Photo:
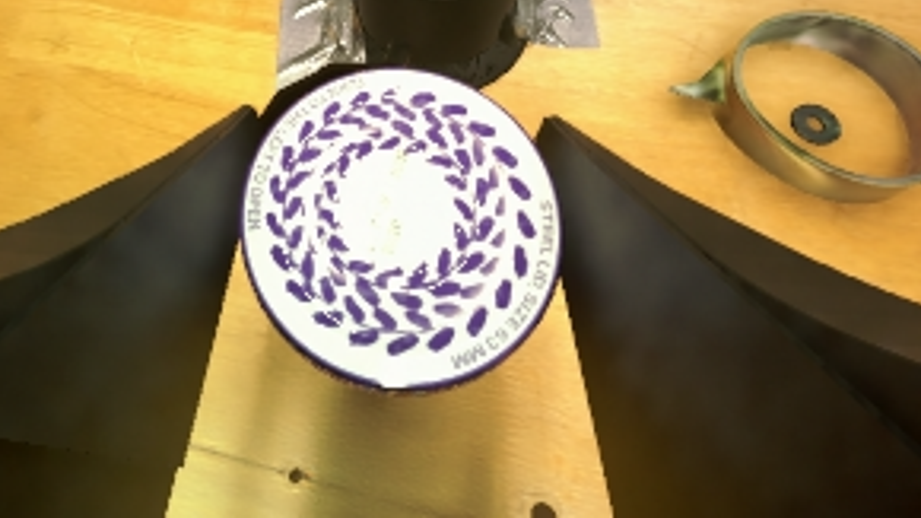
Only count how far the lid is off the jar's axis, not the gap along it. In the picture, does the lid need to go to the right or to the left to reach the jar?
It needs to go to the left.

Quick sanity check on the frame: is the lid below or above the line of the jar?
Below

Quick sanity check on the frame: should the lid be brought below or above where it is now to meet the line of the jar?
Above

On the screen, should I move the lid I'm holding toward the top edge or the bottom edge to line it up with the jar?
top
